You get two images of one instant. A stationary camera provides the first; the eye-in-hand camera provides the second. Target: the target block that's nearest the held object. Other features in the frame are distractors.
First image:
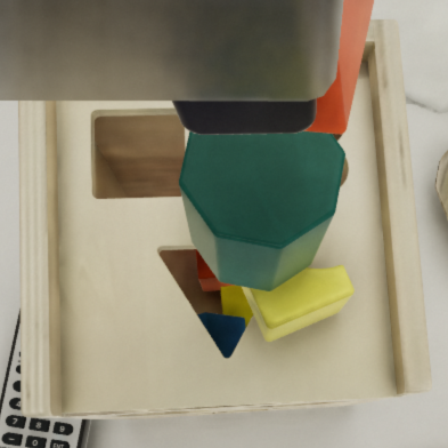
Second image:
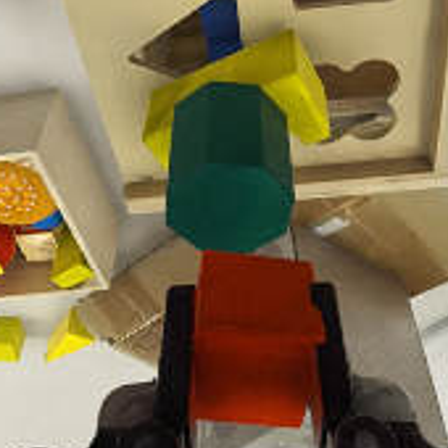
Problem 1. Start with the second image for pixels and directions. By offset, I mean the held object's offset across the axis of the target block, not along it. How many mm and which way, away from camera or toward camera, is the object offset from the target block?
2.3 mm away from the camera.
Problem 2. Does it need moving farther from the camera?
No.
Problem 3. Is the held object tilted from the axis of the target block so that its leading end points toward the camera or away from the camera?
away
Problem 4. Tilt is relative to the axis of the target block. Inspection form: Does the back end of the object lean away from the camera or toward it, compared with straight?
The back end leans 14° toward the camera.
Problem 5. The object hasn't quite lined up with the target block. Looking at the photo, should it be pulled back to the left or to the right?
It should be pulled back to the left.
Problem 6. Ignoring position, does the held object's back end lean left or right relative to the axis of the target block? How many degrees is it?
right, 1 deg
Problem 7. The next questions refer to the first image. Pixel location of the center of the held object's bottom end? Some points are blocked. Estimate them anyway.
(280, 57)
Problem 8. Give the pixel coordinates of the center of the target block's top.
(262, 166)
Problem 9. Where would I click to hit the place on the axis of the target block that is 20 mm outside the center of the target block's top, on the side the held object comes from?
(264, 116)
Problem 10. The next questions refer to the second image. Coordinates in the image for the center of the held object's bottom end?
(249, 298)
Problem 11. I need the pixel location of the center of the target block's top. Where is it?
(228, 213)
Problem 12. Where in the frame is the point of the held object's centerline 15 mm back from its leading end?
(250, 339)
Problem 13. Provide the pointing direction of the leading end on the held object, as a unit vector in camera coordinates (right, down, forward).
[-0.01, -0.50, 0.86]
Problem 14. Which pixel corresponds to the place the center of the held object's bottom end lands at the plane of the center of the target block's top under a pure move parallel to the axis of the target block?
(248, 218)
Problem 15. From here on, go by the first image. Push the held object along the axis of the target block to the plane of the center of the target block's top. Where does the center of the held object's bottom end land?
(274, 143)
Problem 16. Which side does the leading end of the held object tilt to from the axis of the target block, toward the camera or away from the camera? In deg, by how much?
toward, 1 deg
